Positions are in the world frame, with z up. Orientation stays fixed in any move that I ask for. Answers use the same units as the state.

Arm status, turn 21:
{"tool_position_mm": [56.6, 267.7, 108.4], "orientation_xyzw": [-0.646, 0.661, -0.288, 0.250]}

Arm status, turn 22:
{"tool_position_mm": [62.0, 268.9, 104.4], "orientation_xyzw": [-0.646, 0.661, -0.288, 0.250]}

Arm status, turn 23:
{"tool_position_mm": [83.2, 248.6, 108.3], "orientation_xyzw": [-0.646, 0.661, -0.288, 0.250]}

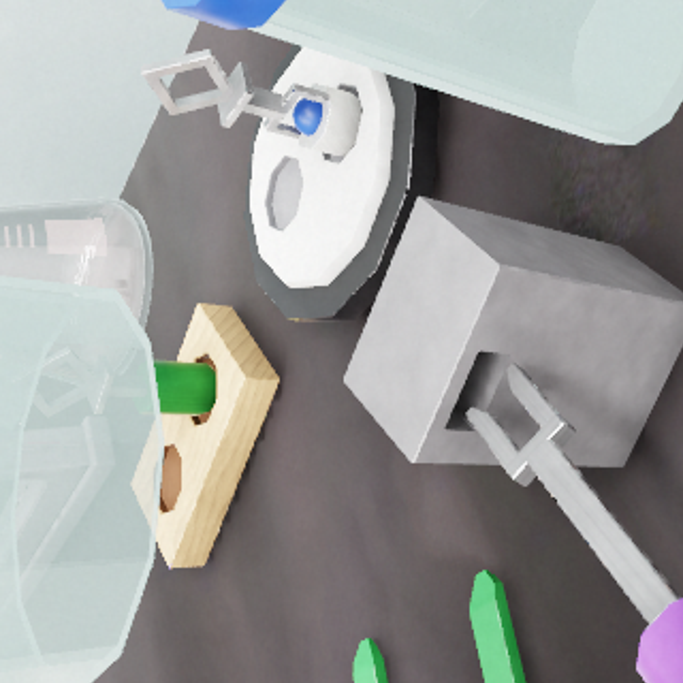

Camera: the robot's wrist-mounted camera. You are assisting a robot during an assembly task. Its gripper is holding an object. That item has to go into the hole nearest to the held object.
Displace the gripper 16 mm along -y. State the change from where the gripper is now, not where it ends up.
[0.0, -16.0, 0.0]
